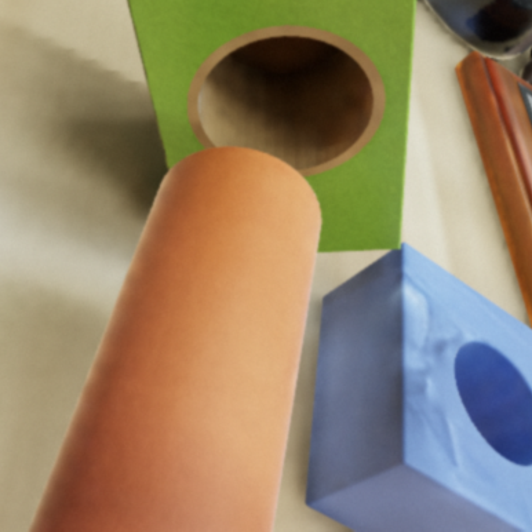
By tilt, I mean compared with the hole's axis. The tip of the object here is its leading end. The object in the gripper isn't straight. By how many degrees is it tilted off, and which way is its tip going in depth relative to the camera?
6.8°, tip away from the camera
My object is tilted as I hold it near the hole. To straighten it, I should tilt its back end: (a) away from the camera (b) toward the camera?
a
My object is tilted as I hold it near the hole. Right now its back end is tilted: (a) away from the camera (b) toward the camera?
b
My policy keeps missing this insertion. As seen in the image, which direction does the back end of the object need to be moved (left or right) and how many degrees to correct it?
Right, 8.2 degrees
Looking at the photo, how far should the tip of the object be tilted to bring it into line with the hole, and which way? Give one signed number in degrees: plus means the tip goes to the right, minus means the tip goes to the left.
-8.2°
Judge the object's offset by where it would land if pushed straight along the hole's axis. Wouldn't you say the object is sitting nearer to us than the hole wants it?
No
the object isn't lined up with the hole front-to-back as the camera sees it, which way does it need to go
forward, toward the camera
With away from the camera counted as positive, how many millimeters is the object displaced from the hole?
7 mm
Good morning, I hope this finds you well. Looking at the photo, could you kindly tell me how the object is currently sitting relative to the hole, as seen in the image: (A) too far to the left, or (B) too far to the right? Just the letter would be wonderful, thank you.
A
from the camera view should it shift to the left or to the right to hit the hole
to the right
